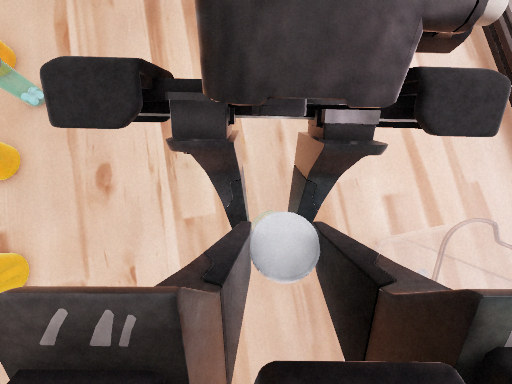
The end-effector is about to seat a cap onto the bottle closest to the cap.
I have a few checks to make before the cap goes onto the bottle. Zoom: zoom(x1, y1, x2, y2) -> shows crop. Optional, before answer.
zoom(210, 190, 340, 320)
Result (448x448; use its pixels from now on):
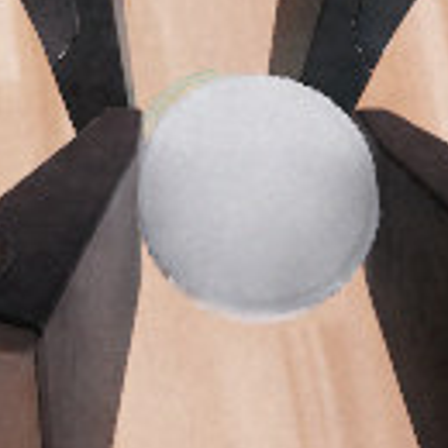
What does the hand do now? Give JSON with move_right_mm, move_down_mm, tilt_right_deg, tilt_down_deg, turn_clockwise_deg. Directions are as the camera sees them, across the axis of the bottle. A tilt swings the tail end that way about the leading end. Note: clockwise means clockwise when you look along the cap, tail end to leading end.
{"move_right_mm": -1.2, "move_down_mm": -4.0, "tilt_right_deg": 4, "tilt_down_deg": 16, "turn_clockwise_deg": 0}
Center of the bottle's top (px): (232, 164)
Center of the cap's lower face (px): (253, 201)
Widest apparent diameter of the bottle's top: 189 px
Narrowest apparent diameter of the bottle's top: 182 px
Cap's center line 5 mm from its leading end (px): (256, 190)
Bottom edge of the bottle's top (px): (233, 260)
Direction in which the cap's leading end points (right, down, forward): [0.03, 0.43, 0.90]
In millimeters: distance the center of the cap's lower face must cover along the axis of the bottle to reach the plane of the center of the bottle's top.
Can't tell exactly from nearly end-on: roughly 0 to 11 mm. A look from the side would help.
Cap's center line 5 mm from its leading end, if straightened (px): (260, 204)
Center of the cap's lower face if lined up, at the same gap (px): (242, 165)
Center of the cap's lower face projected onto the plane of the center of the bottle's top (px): (242, 197)
